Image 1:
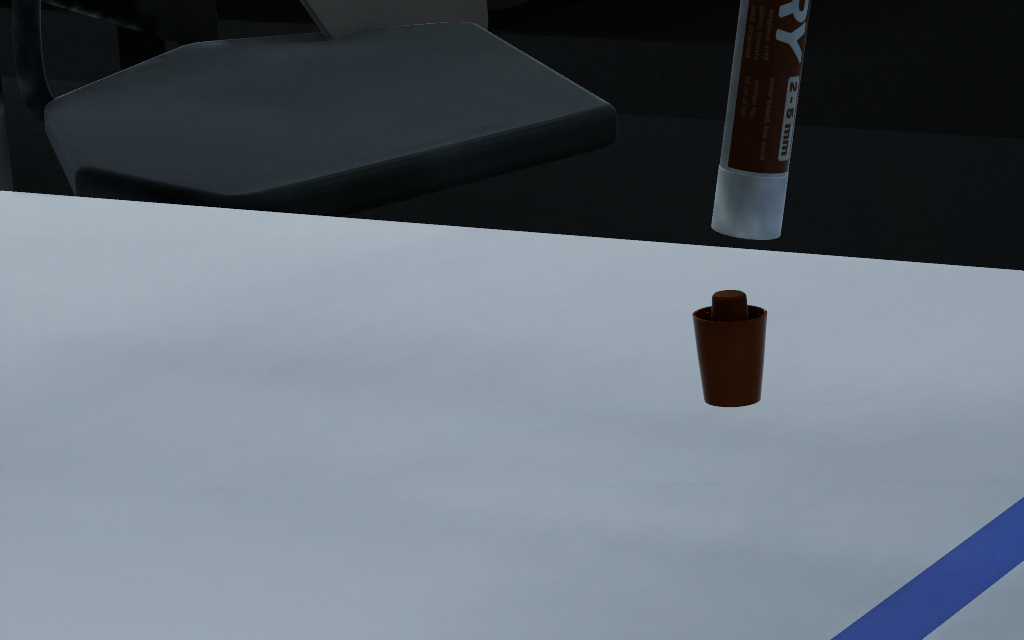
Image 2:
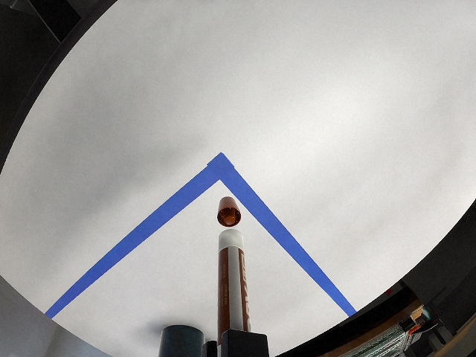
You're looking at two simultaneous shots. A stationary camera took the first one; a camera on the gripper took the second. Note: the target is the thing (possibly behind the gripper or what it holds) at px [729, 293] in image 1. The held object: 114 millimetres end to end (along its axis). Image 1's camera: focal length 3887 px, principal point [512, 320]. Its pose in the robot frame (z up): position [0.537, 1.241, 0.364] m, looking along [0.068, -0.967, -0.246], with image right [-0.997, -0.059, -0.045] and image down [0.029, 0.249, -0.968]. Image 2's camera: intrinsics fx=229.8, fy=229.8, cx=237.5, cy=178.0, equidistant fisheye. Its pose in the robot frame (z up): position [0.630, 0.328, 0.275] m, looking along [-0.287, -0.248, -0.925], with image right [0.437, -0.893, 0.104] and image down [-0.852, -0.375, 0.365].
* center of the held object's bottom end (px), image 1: [745, 231]
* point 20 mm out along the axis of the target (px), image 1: [726, 216]
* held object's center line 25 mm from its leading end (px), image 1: [758, 135]
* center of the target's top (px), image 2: [229, 220]
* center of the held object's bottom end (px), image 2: [230, 237]
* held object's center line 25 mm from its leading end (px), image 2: [231, 264]
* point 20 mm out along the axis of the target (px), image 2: [231, 235]
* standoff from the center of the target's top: 16 mm
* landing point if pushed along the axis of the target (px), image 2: [229, 226]
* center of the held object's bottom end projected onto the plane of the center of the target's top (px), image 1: [747, 291]
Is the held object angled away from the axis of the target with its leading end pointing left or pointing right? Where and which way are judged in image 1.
left
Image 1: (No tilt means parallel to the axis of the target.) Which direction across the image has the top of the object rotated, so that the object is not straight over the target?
Right
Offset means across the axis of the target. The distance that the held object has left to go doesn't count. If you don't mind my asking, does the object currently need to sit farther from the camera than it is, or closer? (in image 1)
closer
